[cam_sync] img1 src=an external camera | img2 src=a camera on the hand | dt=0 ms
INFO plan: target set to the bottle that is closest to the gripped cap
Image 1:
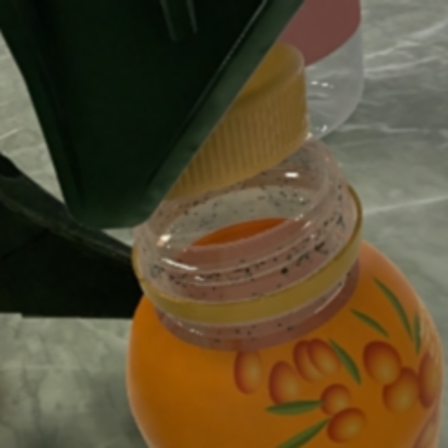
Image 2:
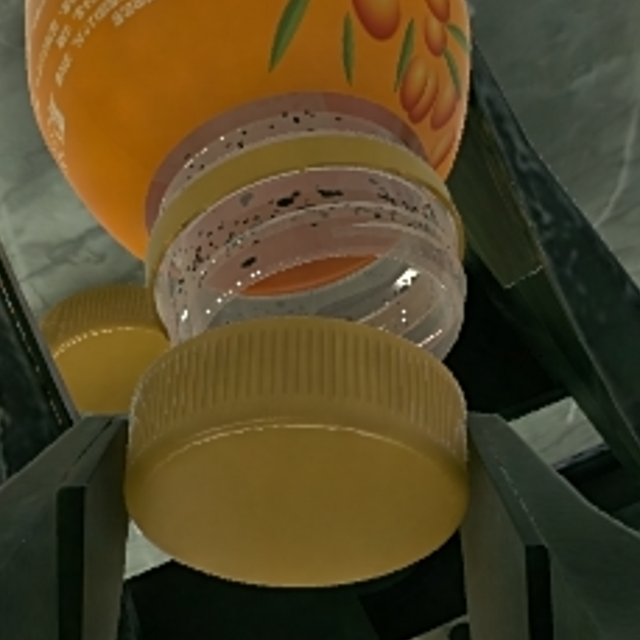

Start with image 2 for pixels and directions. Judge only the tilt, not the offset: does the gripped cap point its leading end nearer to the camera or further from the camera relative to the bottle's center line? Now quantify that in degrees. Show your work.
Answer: If it were straight, the gripped cap would be seen about 58° from end-on
It's seen about 56° from end-on
Its rear end leans 58 - 56 = 2° nearer to the camera, so its leading end points further from the camera
So: Further, 2°

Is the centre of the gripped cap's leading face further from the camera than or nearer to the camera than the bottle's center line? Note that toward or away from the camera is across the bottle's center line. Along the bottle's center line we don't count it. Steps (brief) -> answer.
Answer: Image 2: leading end at x=299, y=419, bottle at x=327, y=343
Image 1: leading end at x=186, y=152, bottle at x=227, y=186
Let g be the gap along the axis, d the offset away from image 2's camera, and s the offset to the right in image 2
s ≈ -5.5 mm
In image 2 it looks 8.1 mm out along the axis: 0.81 g + 0.58 d + 0.01 s = 8.1
In image 1 it looks -5.4 mm across the axis (right is positive): -0.99 d - 0.15 s = -5.4
Solving: g = 5.6 mm, d = 6.3 mm
So: Further
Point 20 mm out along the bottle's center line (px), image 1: x=204, y=87
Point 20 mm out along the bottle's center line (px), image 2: x=365, y=485
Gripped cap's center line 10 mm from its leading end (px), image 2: x=297, y=491
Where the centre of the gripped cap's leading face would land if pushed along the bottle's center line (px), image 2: x=290, y=382
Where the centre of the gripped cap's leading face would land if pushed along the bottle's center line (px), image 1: x=193, y=176
